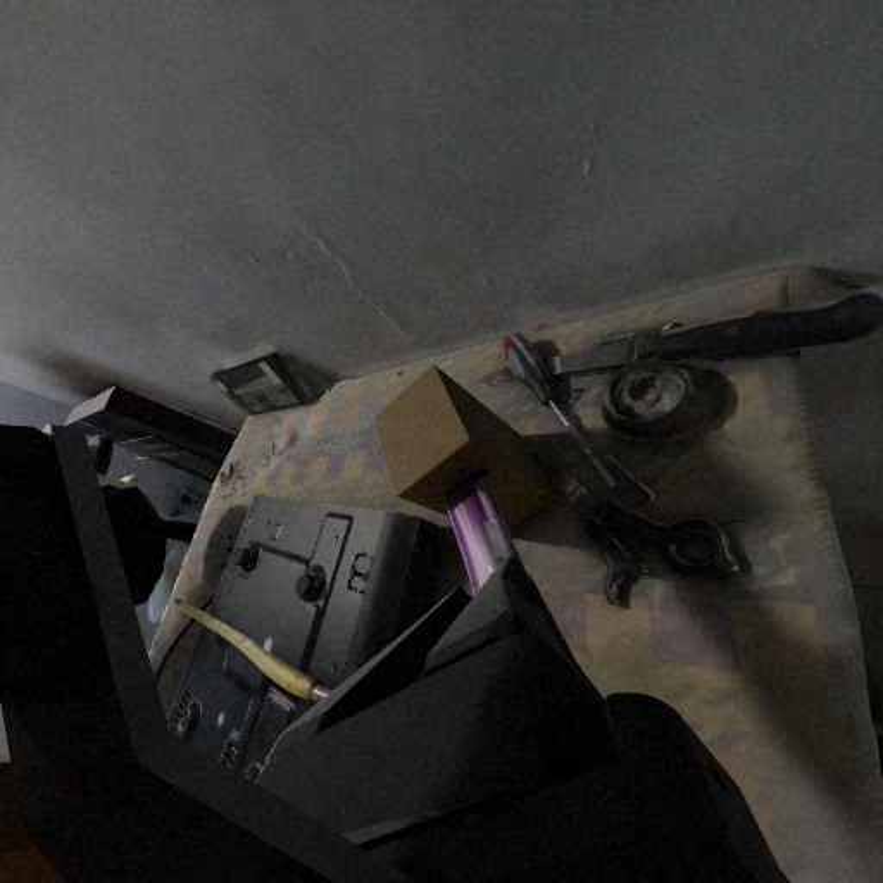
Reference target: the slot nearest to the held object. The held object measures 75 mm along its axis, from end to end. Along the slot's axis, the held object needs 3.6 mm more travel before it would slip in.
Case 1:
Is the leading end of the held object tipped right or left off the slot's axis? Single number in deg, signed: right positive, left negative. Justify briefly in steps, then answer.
Leading end at (463, 490)
30 mm back along its center line: (483, 547)
If it were straight, that would be at (487, 547)
The difference has a component of 3.0 px left
At about 2.4 px/mm, that's 3.0 / 2.4 = 1.2 mm
Its tail end leans asin(1.2 / 30) = 2° that way, so its leading end points right
Answer: +2
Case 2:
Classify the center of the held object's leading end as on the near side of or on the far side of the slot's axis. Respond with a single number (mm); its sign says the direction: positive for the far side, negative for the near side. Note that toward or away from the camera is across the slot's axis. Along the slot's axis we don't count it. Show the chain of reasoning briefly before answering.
Leading end at (463, 490), slot at (466, 484)
Gap along the axis ≈ 3.6 mm
Pushed straight in, it lands at (460, 484)
Its miss has a component of 2.3 px to the near side
Scale that way ≈ 1.12 px/mm
Offset = 2.3 / 1.12 = 2.1 mm
Answer: -2.1
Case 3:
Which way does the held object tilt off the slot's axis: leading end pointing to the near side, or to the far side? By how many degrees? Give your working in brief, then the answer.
Leading end at (463, 490)
30 mm back along its center line: (483, 547)
If it were straight, that would be at (487, 547)
The difference has a component of 1.7 px to the near side
At about 0.95 px/mm, that's 1.7 / 0.95 = 1.8 mm
Its tail end leans asin(1.8 / 30) = 3° that way, so its leading end points to the far side
Answer: 3° to the far side
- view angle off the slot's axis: 58°
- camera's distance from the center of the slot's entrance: 18.4 cm
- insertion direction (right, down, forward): [-0.30, -0.72, 0.63]
